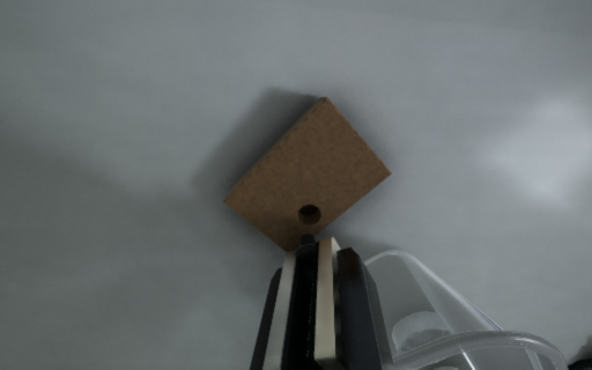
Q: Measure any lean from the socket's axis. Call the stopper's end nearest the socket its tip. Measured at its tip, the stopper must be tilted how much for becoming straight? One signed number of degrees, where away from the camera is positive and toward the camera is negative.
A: +9°
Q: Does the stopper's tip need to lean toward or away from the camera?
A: It needs to lean away from the camera.
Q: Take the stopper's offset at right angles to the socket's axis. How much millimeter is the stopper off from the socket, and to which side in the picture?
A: 2.2 mm to the left
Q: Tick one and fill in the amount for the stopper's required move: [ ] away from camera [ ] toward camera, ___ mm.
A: Toward camera, 8.3 mm
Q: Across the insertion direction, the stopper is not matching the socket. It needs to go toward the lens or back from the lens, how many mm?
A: Toward the lens, 8.3 mm.
